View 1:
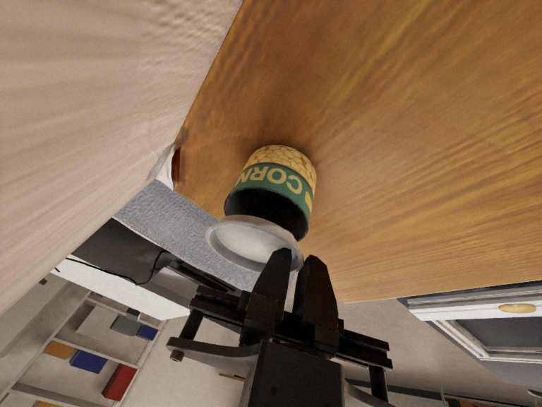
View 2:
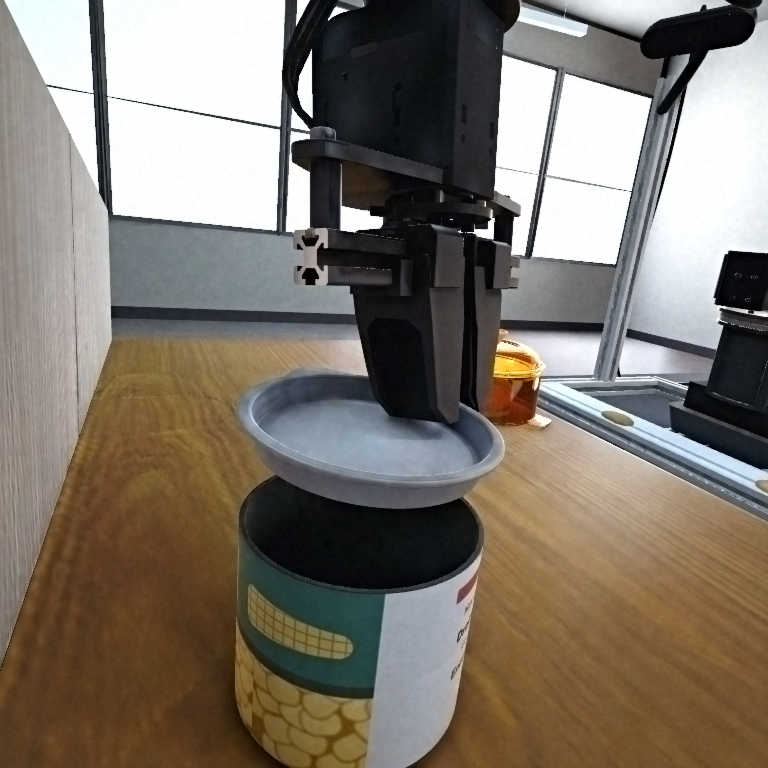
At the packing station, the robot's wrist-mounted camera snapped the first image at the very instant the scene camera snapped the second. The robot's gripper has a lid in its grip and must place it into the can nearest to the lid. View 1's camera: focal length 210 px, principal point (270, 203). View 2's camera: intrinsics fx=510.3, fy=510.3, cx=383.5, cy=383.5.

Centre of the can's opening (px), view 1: (264, 220)
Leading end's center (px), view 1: (256, 241)
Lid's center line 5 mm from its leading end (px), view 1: (254, 248)
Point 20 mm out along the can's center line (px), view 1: (256, 242)
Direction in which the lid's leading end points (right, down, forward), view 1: [0.25, -0.75, 0.62]
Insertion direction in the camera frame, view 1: [0.25, -0.70, 0.67]
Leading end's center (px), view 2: (368, 445)
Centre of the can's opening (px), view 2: (363, 512)
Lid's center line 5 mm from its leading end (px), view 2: (371, 428)
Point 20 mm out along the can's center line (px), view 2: (370, 444)
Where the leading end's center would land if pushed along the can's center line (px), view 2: (362, 512)
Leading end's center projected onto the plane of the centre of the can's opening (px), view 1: (264, 220)

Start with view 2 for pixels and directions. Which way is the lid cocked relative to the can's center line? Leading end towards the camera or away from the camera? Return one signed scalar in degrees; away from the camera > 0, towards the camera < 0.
2

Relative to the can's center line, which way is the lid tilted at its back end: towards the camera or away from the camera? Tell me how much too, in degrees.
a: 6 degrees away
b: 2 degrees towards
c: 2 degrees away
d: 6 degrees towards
b
